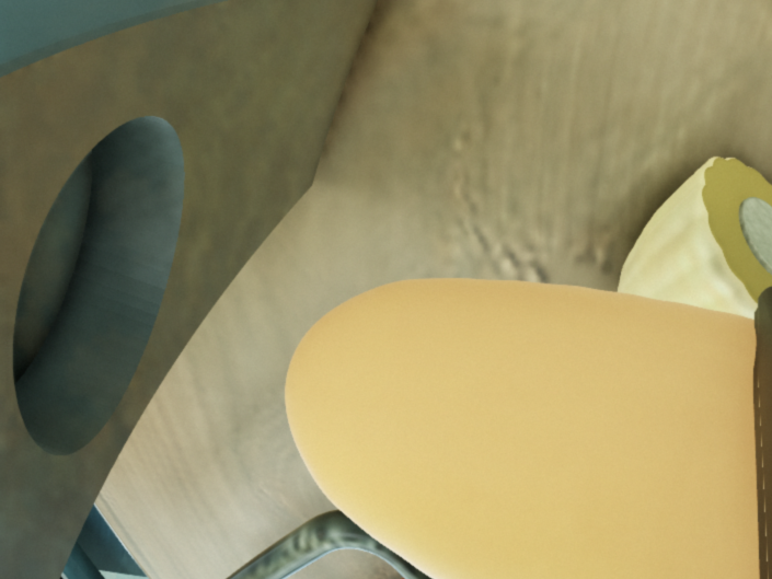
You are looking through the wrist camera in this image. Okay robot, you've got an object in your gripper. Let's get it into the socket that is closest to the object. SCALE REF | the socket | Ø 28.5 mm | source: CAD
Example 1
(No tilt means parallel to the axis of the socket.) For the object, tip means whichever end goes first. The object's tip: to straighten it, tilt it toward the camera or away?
Toward, by 5°.
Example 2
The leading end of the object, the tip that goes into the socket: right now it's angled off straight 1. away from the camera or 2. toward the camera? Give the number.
1
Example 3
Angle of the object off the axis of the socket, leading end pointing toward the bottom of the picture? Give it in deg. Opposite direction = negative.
-2
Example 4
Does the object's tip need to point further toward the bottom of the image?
Yes
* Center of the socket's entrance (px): (108, 286)
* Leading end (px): (292, 363)
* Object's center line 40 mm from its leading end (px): (714, 504)
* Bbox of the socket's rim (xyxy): [12, 116, 184, 455]
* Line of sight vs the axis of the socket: 63 degrees
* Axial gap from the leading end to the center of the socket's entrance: 18.7 mm
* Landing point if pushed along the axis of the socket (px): (107, 298)
